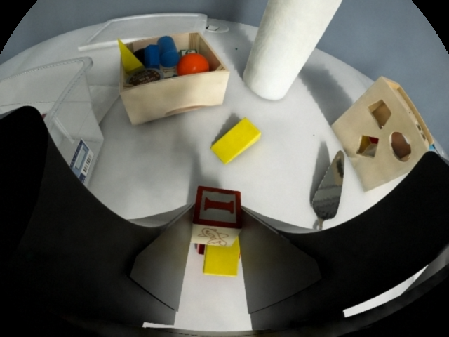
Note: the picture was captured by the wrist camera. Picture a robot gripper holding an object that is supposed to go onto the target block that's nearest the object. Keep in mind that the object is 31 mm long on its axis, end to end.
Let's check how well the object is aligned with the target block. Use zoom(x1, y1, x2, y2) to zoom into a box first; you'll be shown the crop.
zoom(130, 140, 320, 330)
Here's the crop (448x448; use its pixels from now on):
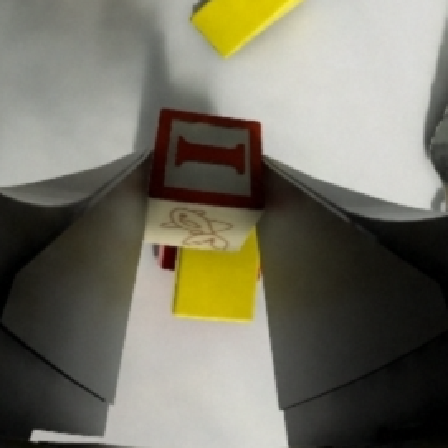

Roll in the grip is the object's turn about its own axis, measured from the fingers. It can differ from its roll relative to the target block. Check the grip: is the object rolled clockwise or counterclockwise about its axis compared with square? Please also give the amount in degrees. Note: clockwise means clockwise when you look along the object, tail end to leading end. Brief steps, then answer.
Across its leading end, its midline runs from (148, 201) to (239, 212)
Square in the fingers, that would run from (148, 202) to (239, 211)
So it's rolled about 1° clockwise
Final answer: Clockwise, 1°

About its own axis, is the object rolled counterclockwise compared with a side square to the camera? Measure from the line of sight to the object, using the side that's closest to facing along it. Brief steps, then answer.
Across its leading end, its midline runs from (148, 201) to (239, 212)
Square to the camera, that would run from (150, 193) to (238, 220)
So it's rolled about 12° counterclockwise
Final answer: Yes

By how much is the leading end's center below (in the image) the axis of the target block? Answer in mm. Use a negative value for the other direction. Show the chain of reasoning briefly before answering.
Leading end at (194, 207), target block at (222, 239)
Gap along the axis ≈ 10.9 mm
Pushed straight on, it lands at (190, 209)
Its miss has a component of 30.1 px up in the image
Scale that way ≈ 2.78 px/mm
Offset = 30.1 / 2.78 = 10.8 mm
Final answer: -10.8

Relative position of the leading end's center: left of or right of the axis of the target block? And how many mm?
Left, 11.4 mm

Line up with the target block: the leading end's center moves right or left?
Right

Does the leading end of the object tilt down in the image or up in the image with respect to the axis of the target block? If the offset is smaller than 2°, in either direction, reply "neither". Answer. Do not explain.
Down

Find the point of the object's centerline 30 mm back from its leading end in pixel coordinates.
(209, 158)

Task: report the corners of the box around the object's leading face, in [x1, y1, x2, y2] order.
[142, 163, 239, 253]

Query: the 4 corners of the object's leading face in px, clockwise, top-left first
(153, 163), (239, 174), (239, 253), (142, 243)

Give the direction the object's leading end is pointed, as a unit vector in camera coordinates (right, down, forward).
[-0.19, 0.71, 0.68]

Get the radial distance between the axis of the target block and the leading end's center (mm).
15.7 mm
